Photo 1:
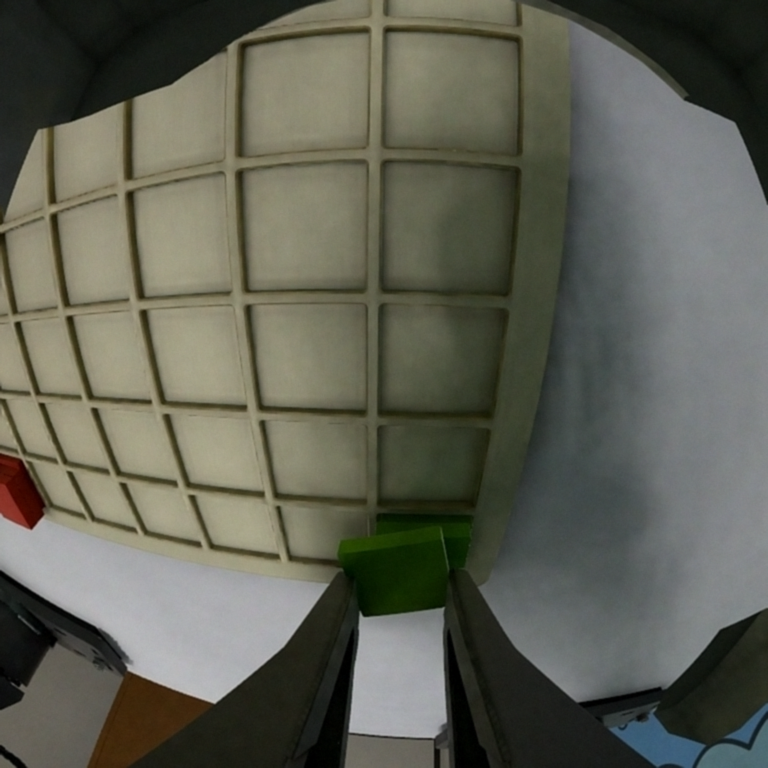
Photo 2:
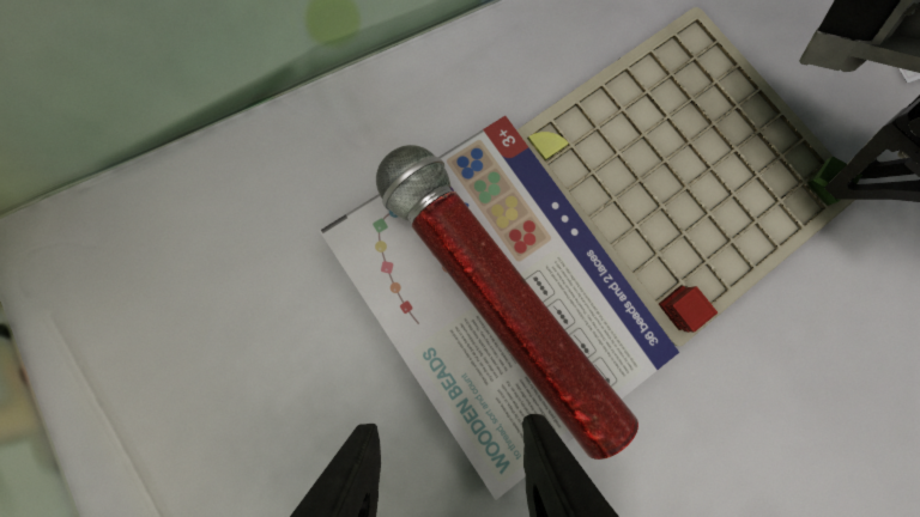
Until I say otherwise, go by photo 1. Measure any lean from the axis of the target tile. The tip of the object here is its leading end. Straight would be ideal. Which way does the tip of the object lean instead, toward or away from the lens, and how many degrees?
Away from the lens, 9°
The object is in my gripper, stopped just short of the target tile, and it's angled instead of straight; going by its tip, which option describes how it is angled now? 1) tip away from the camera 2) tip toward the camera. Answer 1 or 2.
1
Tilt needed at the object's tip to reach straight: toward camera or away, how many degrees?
Toward, 9°
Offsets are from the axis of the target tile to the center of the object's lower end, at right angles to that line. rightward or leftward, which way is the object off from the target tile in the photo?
leftward
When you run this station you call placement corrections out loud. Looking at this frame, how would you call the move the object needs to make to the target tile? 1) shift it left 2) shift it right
2
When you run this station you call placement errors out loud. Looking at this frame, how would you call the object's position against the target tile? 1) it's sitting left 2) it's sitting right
1
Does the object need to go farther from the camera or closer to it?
Farther from the camera, by 5.9 mm.
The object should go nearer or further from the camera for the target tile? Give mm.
Further, 5.9 mm.
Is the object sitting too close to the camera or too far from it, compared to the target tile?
Too close
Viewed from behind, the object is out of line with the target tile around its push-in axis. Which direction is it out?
Counterclockwise
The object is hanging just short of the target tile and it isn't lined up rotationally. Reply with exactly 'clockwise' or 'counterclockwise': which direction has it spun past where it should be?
counterclockwise
